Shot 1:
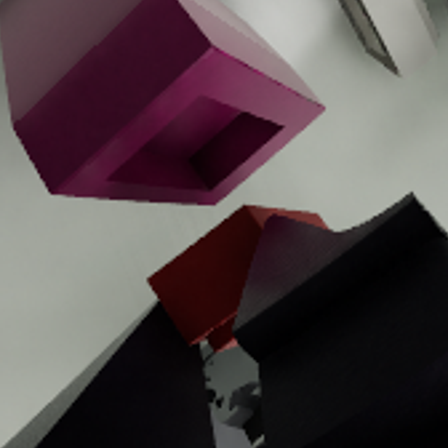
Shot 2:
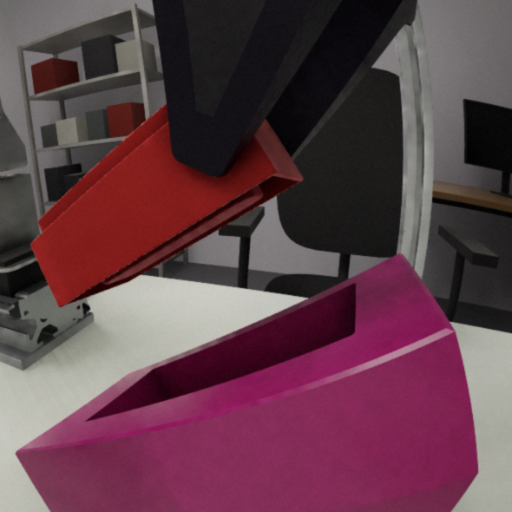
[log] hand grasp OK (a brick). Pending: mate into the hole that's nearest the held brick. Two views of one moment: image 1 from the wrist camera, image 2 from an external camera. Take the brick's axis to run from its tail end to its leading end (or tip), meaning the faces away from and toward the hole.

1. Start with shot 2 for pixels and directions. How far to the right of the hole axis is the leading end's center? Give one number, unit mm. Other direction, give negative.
4.0
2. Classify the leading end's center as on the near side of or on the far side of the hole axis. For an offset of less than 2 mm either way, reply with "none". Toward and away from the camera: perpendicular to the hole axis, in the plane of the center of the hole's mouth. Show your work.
Shot 2: leading end at [179, 244], hole at [220, 359]
Shot 1: leading end at [242, 243], hole at [206, 151]
Let g be the gap along the axis, d the offset away from shot 2's camera, and s the offset to the right in shot 2
s ≈ 4.0 mm
In shot 2 it looks 28.4 mm out along the axis: 0.98 g + 0.22 d - 0.01 s = 28.4
In shot 1 it looks -7.2 mm across the axis (right is positive): -0.71 d - 0.7 s = -7.2
Solving: g = 27.6 mm, d = 6.2 mm
=> far side
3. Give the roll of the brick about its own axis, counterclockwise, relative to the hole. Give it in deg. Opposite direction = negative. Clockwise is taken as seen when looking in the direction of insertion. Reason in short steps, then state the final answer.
Across its leading end, its midline runs from [96, 293] to [293, 176]
Matched to the hole, that would run from [95, 294] to [293, 176]
So it's rolled about 1° clockwise
=> -1
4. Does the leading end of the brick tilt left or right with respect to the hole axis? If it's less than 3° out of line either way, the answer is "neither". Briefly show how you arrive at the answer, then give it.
Leading end at [179, 244]
20 mm back along its center line: [141, 174]
If it were straight, that would be at [138, 175]
The difference has a component of 2.7 px right
At about 3.96 px/mm, that's 2.7 / 3.96 = 0.7 mm
Its tail end leans asin(0.7 / 20) = 2° that way, so its leading end points left
=> neither
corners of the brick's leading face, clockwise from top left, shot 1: [144, 279], [244, 203], [317, 212], [241, 271]
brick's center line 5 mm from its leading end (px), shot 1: [252, 257]
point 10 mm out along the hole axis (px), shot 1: [226, 177]
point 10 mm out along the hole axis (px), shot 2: [200, 320]
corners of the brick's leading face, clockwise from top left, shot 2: [57, 308], [276, 172], [304, 179], [128, 282]
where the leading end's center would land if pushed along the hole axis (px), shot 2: [233, 346]
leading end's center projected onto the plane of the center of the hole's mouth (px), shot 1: [186, 166]
